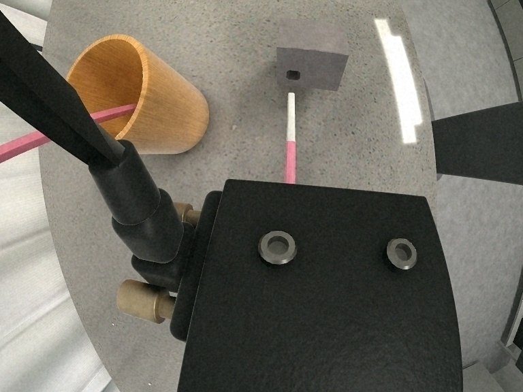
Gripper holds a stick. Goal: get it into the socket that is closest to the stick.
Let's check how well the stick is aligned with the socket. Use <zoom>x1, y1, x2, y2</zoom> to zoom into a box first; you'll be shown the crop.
<zoom>240, 30, 340, 130</zoom>
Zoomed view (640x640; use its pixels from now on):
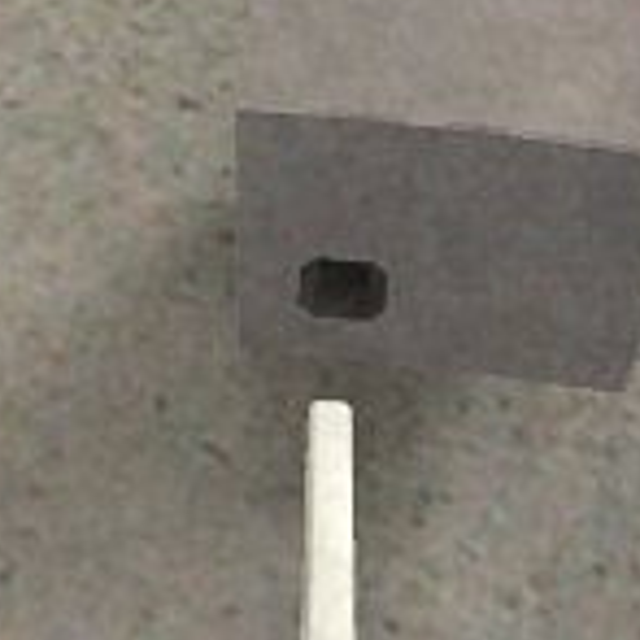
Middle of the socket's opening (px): (342, 289)
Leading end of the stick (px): (329, 408)
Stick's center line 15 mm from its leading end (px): (328, 517)
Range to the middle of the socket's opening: 20.2 cm
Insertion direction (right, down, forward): [0.12, -0.96, 0.25]
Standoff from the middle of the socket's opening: 24 mm
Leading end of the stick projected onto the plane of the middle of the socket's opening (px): (341, 258)

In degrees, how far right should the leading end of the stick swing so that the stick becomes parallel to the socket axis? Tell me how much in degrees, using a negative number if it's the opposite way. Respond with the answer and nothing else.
3.6

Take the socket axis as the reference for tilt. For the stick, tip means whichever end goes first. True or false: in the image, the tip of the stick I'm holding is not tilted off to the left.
False

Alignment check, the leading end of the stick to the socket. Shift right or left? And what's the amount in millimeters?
0 mm

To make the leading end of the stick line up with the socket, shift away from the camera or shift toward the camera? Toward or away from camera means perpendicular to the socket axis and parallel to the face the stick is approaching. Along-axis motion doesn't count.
Away

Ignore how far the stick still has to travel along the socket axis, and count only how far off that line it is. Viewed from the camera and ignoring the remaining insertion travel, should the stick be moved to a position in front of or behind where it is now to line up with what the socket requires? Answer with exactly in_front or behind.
behind
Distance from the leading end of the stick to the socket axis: 6 mm
